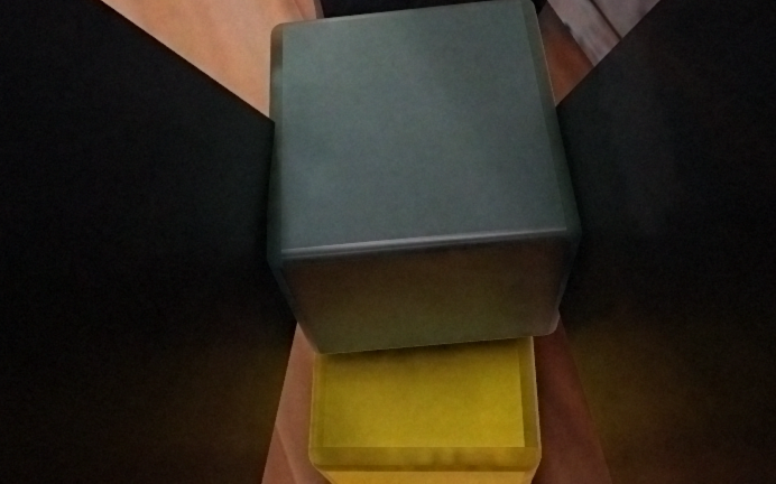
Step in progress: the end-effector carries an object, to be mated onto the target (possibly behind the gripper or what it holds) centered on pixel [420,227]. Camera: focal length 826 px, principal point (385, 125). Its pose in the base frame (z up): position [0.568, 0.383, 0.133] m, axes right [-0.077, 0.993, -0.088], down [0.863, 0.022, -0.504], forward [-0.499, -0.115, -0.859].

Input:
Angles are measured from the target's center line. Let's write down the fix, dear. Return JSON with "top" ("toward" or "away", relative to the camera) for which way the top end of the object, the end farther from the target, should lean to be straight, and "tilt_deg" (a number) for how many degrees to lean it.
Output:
{"top": "toward", "tilt_deg": 2}
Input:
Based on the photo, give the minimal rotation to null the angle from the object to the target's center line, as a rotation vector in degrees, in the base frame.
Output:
[0, 2, 0]
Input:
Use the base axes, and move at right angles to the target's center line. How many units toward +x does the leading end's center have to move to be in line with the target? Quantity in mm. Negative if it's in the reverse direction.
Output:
-2.2
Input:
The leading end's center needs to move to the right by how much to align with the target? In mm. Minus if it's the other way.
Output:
-0.2
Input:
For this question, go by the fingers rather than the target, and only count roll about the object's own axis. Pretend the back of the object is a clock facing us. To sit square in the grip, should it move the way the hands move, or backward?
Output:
It should move the way the hands move, 2°.
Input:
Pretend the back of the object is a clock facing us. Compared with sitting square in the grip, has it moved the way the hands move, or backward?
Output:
It has moved backward, 2°.
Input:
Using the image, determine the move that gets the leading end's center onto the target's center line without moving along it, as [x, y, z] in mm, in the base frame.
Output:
[-2.2, -0.6, 0.0]
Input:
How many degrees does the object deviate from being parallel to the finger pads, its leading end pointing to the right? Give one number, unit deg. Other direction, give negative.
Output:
1
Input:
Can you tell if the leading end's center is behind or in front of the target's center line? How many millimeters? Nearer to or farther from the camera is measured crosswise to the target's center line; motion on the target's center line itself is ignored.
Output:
In front, 2.3 mm
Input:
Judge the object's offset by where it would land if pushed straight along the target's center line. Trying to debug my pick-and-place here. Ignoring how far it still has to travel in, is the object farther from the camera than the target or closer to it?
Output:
Closer
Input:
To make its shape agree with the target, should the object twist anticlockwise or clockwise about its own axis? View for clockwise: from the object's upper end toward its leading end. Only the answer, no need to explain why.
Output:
Clockwise
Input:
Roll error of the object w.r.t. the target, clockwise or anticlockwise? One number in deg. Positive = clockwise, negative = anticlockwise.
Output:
-5
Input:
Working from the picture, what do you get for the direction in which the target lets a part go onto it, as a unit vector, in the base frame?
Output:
[0.00, 0.00, -1.00]
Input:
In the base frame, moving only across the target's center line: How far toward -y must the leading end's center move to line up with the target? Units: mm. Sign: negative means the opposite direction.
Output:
0.6
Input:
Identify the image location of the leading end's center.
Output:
(423, 237)
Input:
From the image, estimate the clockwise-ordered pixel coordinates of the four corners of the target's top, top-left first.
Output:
(330, 50), (510, 43), (542, 465), (305, 464)
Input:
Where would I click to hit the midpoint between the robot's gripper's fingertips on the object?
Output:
(412, 173)
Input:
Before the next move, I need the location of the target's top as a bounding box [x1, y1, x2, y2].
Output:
[305, 43, 542, 465]
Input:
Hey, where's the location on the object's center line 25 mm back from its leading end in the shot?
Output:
(411, 137)
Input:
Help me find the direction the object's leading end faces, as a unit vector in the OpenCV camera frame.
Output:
[0.09, 0.54, 0.84]
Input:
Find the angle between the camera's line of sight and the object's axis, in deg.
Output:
25°
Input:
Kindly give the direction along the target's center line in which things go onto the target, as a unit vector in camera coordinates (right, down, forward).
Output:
[0.09, 0.50, 0.86]
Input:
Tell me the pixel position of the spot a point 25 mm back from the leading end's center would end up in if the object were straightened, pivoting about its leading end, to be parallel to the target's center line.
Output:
(412, 145)
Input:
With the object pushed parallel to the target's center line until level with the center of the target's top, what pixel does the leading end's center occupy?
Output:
(424, 243)
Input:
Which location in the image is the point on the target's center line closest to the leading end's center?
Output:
(420, 221)
